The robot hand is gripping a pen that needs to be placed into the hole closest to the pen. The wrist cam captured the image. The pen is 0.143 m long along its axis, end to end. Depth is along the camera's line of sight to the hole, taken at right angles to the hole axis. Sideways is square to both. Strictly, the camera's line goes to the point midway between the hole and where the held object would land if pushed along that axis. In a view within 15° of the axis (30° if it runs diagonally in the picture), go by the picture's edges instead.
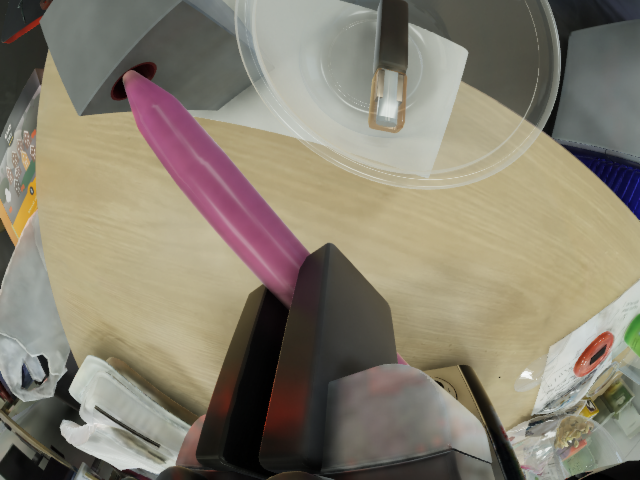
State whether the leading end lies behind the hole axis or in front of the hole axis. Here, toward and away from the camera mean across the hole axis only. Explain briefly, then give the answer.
Leading end at (127,74), hole at (133,81)
Gap along the axis ≈ 2.7 mm
Pushed straight in, it lands at (122,66)
Its miss has a component of 19.2 px toward the viewer
Scale that way ≈ 2.04 px/mm
Offset = 19.2 / 2.04 = 9.4 mm
Final answer: in front
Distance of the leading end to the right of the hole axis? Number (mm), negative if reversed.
-0.4
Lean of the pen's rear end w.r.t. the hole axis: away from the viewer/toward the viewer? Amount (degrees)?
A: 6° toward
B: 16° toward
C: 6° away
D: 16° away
A
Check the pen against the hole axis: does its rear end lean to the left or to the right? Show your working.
Leading end at (127,74)
50 mm back along its center line: (274,255)
If it were straight, that would be at (255,263)
The difference has a component of 18.6 px to the right
At about 4.97 px/mm, that's 18.6 / 4.97 = 3.7 mm
Its rear end leans asin(3.7 / 50) = 4° that way, so its leading end points to the left
Final answer: right
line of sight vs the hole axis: 61°
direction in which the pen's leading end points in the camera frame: [-0.62, -0.75, -0.24]
